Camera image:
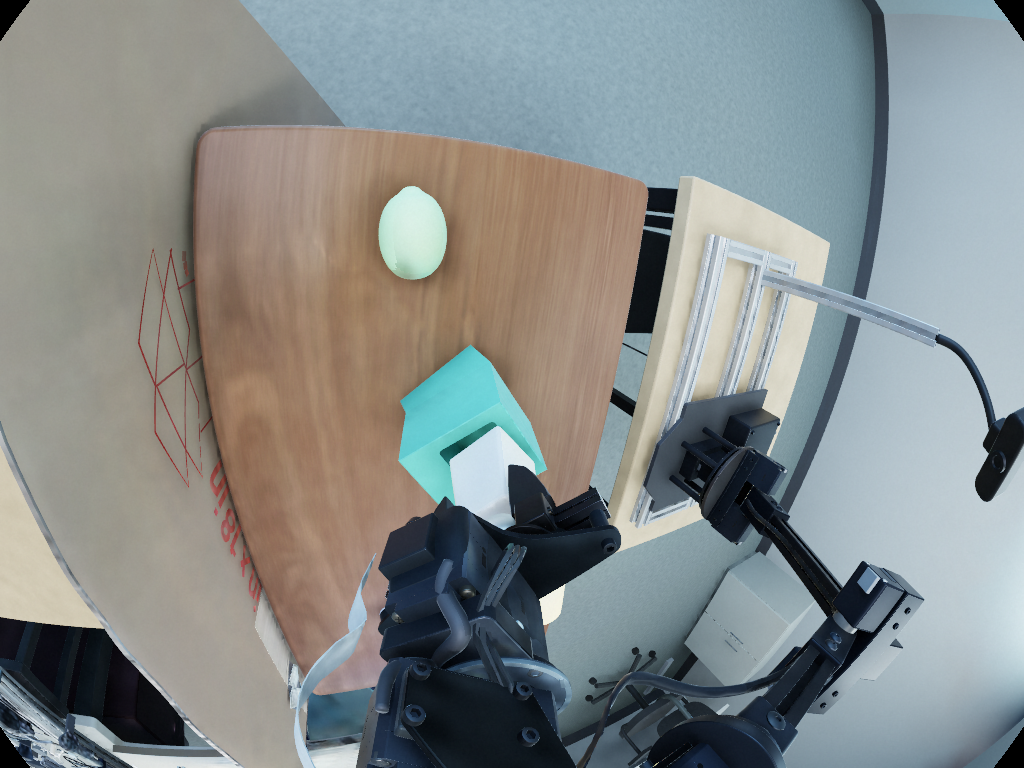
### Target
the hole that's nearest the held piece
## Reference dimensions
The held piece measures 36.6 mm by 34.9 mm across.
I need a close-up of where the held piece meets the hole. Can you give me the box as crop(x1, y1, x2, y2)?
crop(420, 370, 580, 530)
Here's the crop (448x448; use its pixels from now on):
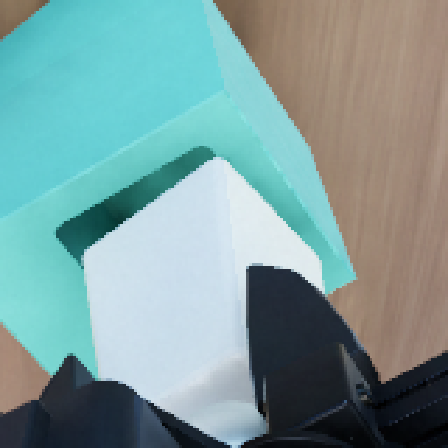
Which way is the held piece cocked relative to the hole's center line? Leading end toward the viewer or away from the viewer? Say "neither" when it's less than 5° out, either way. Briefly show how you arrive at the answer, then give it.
Leading end at (202, 257)
50 mm back along its center line: (221, 421)
If it were straight, that would be at (232, 423)
The difference has a component of 3.4 px toward the viewer
At about 4.18 px/mm, that's 3.4 / 4.18 = 0.8 mm
Its back end leans asin(0.8 / 50) = 1° that way, so its leading end points away from the viewer
=> neither
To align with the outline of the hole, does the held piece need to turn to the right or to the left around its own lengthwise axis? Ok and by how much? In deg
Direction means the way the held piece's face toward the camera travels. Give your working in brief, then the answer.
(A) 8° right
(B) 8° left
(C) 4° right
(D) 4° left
Across its leading end, its midline runs from (134, 304) to (272, 207)
Matched to the hole, that would run from (127, 296) to (279, 215)
So it's rolled about 8° to the left
=> A
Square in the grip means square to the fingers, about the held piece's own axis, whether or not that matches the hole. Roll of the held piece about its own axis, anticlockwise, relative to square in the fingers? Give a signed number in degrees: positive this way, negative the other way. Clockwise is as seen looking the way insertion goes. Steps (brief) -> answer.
Across its leading end, its midline runs from (134, 304) to (272, 207)
Square in the fingers, that would run from (126, 295) to (280, 216)
So it's rolled about 9° anticlockwise
=> 9
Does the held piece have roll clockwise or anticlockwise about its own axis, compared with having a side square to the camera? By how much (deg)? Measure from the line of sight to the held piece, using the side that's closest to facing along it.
Anticlockwise, 34°
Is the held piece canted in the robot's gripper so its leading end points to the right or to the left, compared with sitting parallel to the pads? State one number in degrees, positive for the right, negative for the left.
1
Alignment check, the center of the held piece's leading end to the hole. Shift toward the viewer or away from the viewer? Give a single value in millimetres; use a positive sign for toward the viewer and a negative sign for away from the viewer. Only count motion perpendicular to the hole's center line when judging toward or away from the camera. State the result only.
-0.6
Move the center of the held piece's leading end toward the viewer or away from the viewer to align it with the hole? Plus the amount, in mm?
Away, 0.6 mm
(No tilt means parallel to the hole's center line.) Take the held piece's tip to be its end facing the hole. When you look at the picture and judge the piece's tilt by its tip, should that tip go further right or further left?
The tip should go further left.
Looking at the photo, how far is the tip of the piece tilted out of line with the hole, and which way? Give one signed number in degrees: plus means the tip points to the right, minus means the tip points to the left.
2°
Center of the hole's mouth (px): (173, 246)
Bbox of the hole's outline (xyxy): [50, 141, 291, 340]
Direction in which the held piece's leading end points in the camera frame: [-0.10, -0.41, 0.91]
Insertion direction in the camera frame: [-0.14, -0.42, 0.90]
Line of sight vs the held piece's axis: 35°
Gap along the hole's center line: 6.2 mm
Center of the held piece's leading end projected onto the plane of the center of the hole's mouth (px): (199, 239)
